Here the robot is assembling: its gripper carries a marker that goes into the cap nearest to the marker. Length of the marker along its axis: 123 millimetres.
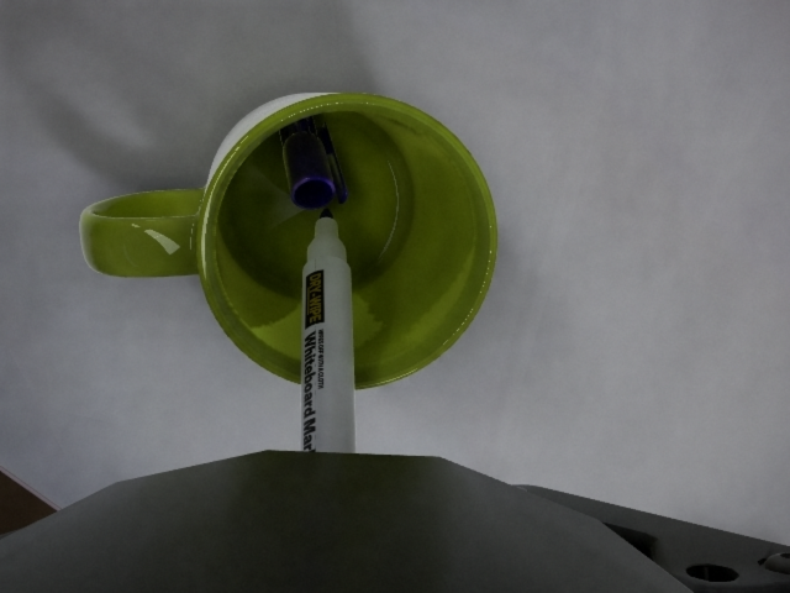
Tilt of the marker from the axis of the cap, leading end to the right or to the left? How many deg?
Right, 9 degrees

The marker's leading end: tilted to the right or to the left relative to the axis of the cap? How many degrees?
Right, 9 degrees

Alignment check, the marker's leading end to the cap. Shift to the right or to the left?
Left

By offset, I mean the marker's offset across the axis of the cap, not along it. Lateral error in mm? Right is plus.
3.1 mm

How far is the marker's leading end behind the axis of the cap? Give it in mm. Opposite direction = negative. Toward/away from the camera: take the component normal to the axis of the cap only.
+0.4

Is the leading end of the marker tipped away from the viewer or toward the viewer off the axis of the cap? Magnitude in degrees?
Away, 4 degrees

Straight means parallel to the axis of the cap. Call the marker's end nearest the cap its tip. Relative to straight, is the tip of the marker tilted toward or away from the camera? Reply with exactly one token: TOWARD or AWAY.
AWAY

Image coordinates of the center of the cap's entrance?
[313, 194]

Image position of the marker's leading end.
[326, 209]

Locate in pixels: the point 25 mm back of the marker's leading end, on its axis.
[326, 264]

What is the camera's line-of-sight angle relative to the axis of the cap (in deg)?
45 degrees

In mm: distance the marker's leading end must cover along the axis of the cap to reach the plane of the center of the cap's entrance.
7.9 mm

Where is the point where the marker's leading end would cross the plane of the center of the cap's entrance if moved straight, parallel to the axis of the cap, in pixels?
[322, 193]

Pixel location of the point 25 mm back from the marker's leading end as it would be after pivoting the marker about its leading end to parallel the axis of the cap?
[339, 265]
